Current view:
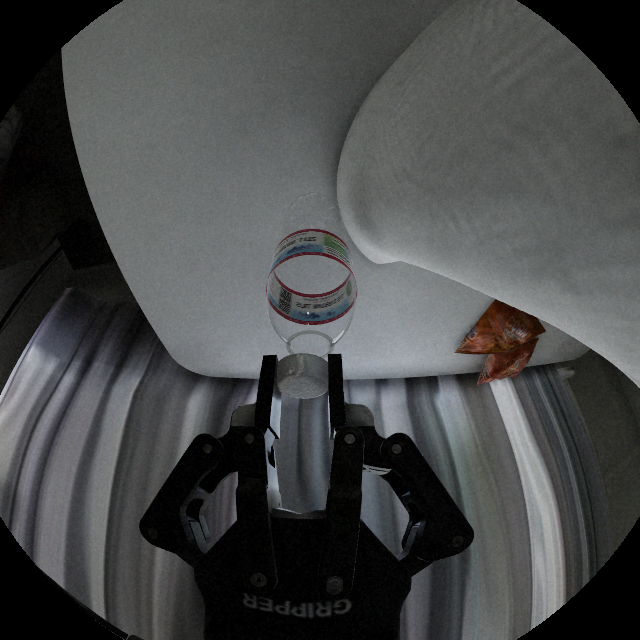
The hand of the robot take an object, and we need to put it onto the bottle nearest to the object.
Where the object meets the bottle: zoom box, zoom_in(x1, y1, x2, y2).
zoom_in(250, 320, 350, 420)
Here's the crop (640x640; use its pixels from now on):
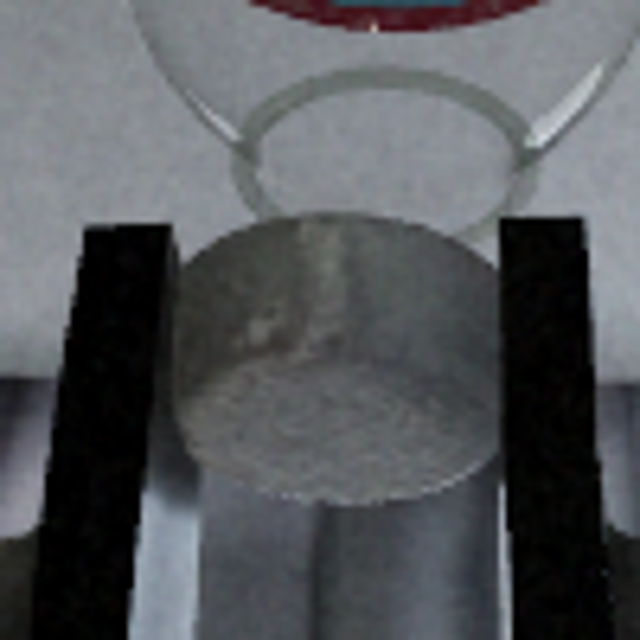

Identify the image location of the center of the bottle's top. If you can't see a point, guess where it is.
[383, 269]

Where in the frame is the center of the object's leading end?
[341, 308]

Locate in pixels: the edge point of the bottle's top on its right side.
[514, 272]

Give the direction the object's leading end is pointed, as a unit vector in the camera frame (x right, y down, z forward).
[-0.02, -0.73, 0.68]

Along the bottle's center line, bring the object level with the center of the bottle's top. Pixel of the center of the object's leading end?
[343, 249]

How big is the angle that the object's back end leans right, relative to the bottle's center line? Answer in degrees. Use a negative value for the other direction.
1

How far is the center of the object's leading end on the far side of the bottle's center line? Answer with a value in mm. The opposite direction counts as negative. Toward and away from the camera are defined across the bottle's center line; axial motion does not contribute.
-2.8

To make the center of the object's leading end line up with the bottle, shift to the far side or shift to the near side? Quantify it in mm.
Far side, 2.8 mm

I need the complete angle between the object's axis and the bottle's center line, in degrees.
1°
